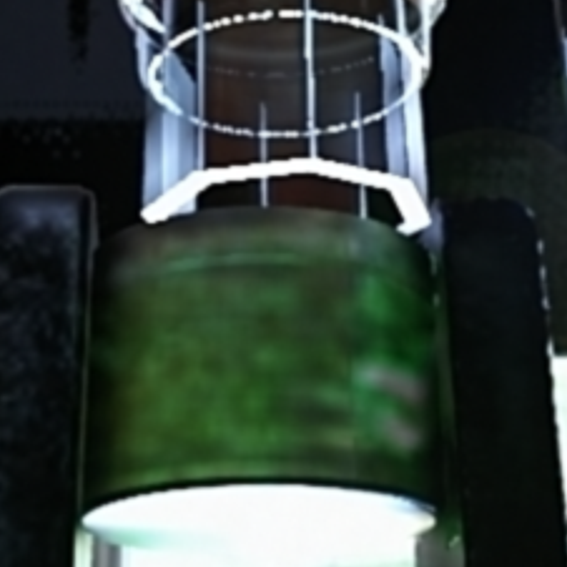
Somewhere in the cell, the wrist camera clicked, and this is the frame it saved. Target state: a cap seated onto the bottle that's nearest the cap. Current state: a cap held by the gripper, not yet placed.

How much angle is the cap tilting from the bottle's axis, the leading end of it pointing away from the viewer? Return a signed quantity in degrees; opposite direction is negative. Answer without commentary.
0

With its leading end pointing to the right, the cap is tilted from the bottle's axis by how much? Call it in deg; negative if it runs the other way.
1

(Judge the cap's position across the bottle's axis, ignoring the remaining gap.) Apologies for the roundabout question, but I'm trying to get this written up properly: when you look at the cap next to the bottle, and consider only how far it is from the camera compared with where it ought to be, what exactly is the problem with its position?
It's too far from the camera

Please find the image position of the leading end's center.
[258, 270]

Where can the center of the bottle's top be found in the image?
[288, 218]

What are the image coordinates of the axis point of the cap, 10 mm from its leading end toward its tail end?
[259, 408]

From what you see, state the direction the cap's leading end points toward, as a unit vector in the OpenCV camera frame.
[-0.01, -0.84, 0.54]

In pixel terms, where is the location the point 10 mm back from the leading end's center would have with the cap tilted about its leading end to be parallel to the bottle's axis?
[260, 408]

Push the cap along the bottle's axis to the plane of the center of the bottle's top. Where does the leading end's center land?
[258, 242]

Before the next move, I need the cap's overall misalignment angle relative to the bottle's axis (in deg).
1 deg
